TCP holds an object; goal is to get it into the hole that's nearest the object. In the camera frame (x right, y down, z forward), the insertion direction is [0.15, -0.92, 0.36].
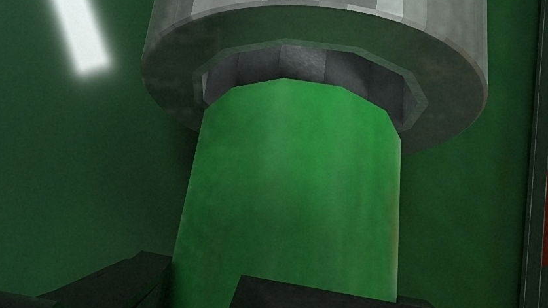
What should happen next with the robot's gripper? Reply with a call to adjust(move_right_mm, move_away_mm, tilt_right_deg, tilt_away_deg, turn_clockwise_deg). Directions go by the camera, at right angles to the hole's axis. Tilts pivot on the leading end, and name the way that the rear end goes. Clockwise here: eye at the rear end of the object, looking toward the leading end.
adjust(0.7, -12.1, 1, 9, 0)

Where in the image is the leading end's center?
(298, 137)

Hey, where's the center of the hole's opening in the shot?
(305, 101)

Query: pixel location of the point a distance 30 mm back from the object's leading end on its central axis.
(283, 253)

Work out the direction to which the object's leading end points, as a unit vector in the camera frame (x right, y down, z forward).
[0.17, -0.85, 0.49]

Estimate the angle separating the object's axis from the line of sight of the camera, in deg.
58°

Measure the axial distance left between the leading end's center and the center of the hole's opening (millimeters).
3.8 mm

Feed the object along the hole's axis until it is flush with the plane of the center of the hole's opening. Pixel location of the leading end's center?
(299, 123)
